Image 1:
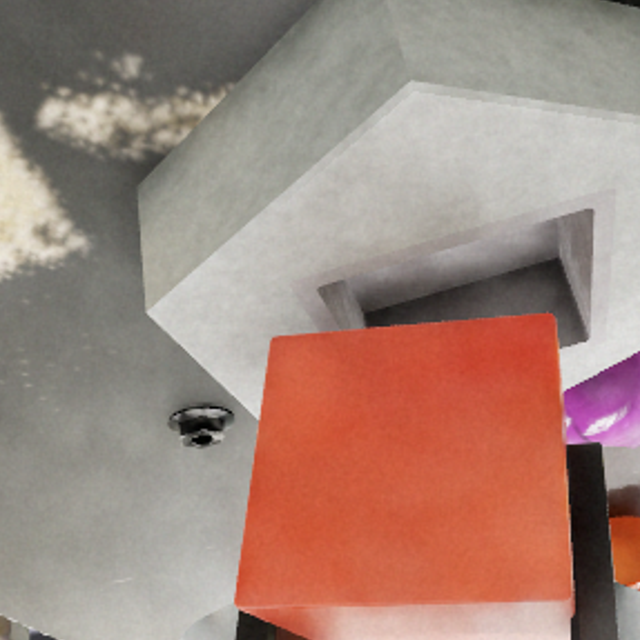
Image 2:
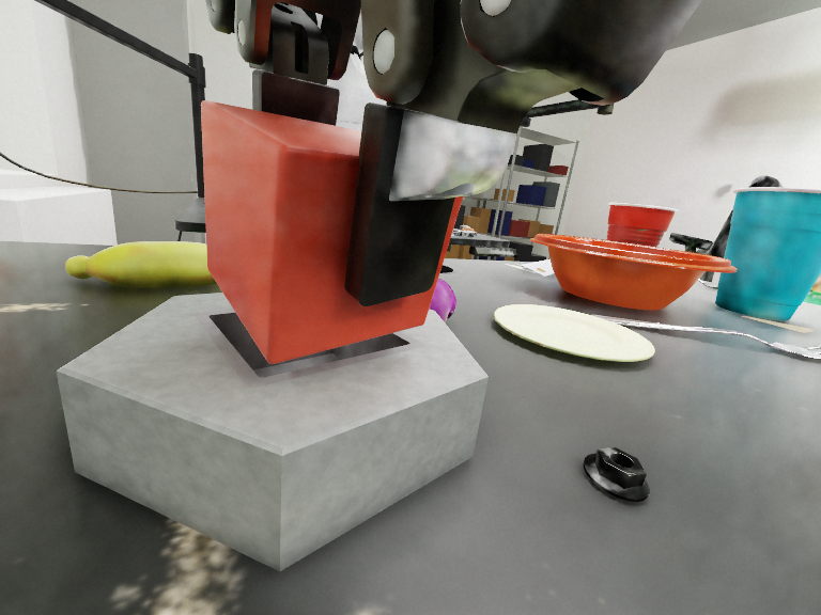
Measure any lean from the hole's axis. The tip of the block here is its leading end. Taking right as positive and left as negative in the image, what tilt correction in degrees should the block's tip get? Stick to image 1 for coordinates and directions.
-14°
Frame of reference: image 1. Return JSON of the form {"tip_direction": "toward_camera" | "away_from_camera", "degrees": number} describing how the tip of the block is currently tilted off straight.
{"tip_direction": "away_from_camera", "degrees": 2}
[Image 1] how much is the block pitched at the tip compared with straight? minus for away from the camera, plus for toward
-2°
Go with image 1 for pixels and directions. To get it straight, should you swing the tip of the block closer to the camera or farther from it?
closer
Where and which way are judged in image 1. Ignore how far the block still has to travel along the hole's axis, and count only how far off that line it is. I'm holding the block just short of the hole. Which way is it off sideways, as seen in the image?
Left.
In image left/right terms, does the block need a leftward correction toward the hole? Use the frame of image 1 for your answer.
No
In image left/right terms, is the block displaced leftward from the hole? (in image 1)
Yes
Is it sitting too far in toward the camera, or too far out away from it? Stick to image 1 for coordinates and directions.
Too far in toward the camera
